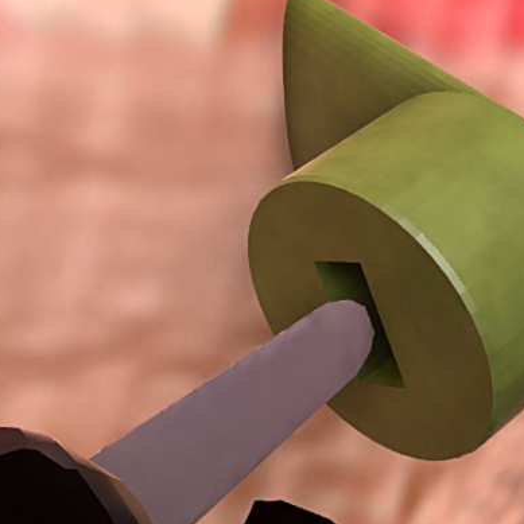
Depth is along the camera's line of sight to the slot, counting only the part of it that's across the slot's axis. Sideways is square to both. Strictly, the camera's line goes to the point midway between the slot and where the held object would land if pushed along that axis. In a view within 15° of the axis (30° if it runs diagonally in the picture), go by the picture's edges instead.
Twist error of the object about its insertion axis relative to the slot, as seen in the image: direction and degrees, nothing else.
counterclockwise 6°

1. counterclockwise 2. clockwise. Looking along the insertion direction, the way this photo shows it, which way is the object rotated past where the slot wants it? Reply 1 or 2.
1

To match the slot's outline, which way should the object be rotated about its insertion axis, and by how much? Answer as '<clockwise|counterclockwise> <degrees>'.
clockwise 6

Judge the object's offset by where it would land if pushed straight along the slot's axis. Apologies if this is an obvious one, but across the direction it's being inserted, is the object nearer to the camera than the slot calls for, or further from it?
nearer

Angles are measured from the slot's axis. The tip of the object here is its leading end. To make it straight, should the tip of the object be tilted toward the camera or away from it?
The tip should be tilted 6° away from the camera.

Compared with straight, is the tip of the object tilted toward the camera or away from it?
The tip is tilted 6° toward the camera.

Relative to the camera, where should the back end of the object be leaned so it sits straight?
Toward the camera
